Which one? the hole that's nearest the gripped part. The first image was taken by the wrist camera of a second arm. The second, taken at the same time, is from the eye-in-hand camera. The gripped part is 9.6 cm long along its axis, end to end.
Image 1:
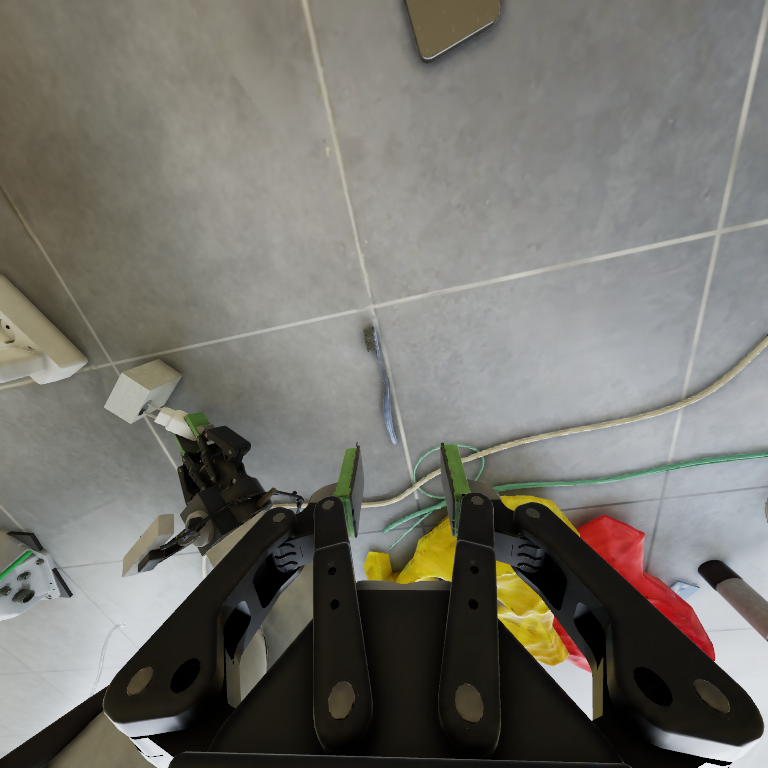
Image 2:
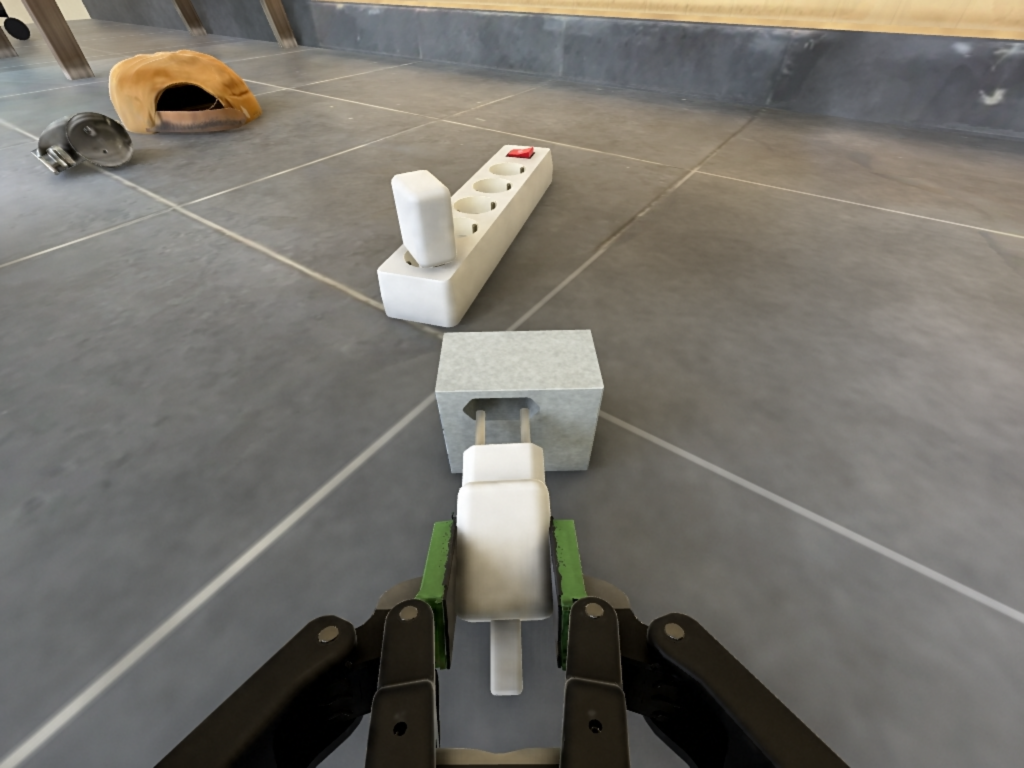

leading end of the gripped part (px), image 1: x=145, y=407
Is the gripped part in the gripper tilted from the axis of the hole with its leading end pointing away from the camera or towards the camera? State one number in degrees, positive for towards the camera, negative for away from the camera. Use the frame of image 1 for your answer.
+8.3
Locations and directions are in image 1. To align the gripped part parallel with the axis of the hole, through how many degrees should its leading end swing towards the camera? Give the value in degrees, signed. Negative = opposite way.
-8.3
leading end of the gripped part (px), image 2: x=502, y=411
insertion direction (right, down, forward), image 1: [-0.75, -0.62, -0.22]
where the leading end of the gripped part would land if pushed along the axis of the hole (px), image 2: x=502, y=409
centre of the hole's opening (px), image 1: x=145, y=407
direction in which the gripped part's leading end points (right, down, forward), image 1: [-0.75, -0.52, -0.42]
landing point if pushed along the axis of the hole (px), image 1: x=145, y=407
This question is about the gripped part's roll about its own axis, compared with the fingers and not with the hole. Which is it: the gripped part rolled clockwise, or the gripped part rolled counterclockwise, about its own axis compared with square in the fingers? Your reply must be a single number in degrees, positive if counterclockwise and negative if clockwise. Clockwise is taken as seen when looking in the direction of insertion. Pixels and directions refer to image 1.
+3.1
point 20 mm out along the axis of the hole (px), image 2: x=501, y=448
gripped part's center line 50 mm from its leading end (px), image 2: x=504, y=535
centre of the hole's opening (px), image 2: x=501, y=409
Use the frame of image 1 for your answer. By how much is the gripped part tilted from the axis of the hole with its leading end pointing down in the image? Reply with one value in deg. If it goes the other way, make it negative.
+9.7
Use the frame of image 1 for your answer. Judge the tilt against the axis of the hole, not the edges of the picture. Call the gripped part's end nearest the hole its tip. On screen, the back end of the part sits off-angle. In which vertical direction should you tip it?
Down
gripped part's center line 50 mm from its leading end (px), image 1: x=183, y=424
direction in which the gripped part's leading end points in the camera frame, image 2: [-0.03, -0.85, 0.53]
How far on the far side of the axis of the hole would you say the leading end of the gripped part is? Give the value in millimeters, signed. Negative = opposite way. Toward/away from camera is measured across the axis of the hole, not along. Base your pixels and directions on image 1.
0
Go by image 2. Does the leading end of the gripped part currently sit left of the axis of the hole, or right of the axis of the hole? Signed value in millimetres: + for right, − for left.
0
